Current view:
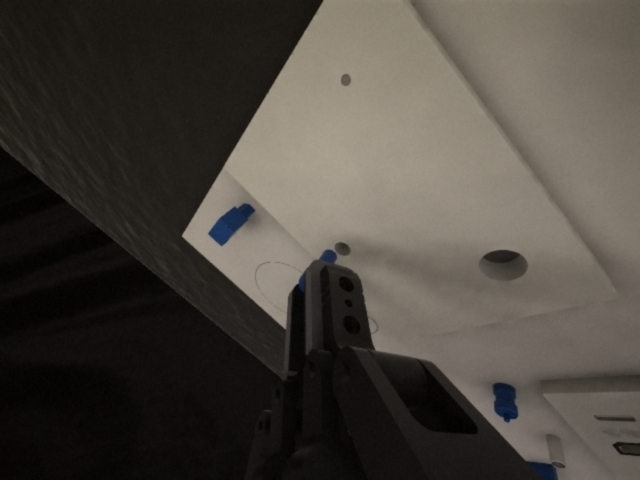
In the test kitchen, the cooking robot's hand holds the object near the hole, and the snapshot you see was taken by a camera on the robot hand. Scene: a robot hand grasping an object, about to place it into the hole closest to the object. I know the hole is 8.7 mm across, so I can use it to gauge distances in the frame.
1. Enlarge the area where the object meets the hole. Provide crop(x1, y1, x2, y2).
crop(280, 190, 380, 290)
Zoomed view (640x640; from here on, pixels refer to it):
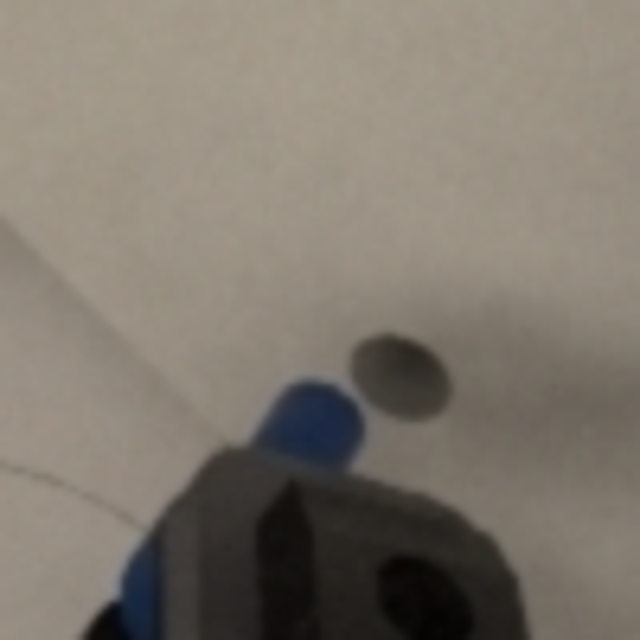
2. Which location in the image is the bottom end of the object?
[320, 419]
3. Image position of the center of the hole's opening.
[399, 380]
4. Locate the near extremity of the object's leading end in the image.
[340, 384]
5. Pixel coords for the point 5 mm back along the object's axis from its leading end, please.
[301, 452]
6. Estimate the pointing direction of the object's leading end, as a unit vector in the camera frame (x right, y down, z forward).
[0.33, -0.45, 0.83]
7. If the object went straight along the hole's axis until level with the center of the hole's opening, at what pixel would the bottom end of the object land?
[360, 352]
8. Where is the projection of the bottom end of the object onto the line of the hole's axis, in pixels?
[360, 448]
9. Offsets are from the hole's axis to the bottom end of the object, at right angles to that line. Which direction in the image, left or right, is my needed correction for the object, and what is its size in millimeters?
Right, 3.9 mm
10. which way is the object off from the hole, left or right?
left
